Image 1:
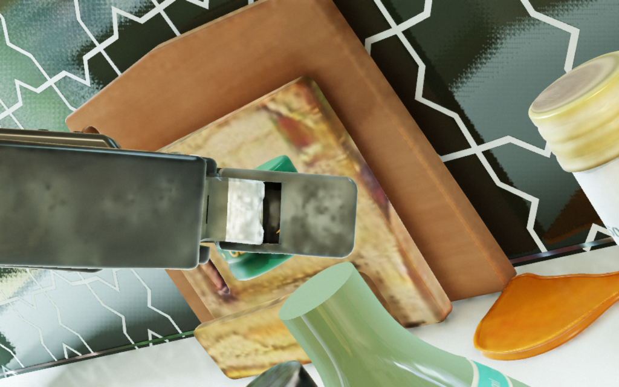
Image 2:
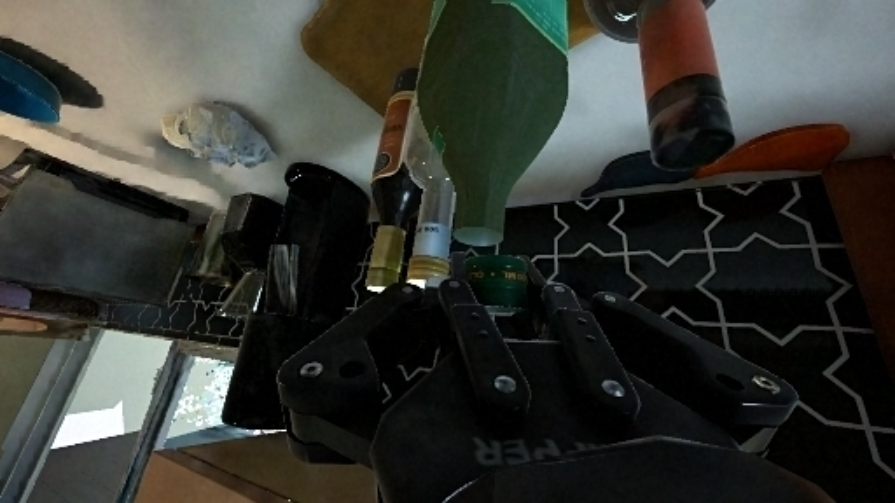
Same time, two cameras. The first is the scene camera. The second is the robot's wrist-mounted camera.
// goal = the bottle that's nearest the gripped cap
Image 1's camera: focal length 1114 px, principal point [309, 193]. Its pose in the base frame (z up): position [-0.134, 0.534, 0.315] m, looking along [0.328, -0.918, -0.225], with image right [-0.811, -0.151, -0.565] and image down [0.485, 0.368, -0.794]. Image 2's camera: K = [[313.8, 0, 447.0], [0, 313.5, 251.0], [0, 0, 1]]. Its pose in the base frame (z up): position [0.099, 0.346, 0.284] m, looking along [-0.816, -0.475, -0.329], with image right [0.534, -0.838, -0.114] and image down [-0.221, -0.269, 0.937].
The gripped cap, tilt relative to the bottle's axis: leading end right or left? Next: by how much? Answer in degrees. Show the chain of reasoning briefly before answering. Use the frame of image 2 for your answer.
Leading end at [494, 262]
20 mm back along its center line: [494, 302]
If it were straight, that would be at [491, 302]
The difference has a component of 2.8 px right
At about 2.14 px/mm, that's 2.8 / 2.14 = 1.3 mm
Its rear end leans asin(1.3 / 20) = 4° that way, so its leading end points left
Answer: 4° left
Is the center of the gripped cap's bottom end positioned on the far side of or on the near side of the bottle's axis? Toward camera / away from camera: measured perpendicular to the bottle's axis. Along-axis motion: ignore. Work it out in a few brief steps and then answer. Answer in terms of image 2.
Image 2: leading end at [494, 262], bottle at [477, 237]
Image 1: leading end at [283, 251], bottle at [315, 290]
Let g be the gap along the axis, d the offset away from image 2's camera, and s the offset to the right in image 2
s ≈ 9.1 mm
In image 2 it looks 11.6 mm out along the axis: 0.92 g + 0.38 d - 0.01 s = 11.6
In image 1 it looks -0.9 mm across the axis (right is positive): 0.97 d - 0.26 s = -0.9
Solving: g = 12.1 mm, d = 1.5 mm
Answer: far side
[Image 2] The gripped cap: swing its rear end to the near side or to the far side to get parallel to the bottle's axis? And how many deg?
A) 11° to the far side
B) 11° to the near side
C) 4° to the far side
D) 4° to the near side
D
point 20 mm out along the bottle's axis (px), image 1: [274, 233]
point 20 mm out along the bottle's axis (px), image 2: [474, 275]
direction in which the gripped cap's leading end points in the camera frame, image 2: [0.04, -0.96, 0.26]
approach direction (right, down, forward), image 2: [0.11, -0.94, 0.33]
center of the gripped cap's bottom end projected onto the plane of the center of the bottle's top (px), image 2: [495, 239]
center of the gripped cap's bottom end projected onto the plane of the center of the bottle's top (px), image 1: [307, 284]
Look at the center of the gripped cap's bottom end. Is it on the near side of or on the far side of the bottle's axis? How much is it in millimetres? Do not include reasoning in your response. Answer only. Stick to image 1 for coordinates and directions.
9.2 mm to the far side
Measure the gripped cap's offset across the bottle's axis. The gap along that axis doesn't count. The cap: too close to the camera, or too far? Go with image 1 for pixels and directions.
Too far
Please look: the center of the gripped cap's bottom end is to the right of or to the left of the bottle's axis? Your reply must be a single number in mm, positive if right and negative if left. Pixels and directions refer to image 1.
-0.9
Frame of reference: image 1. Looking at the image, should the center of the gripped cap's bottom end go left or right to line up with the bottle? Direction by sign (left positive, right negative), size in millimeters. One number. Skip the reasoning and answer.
-0.9
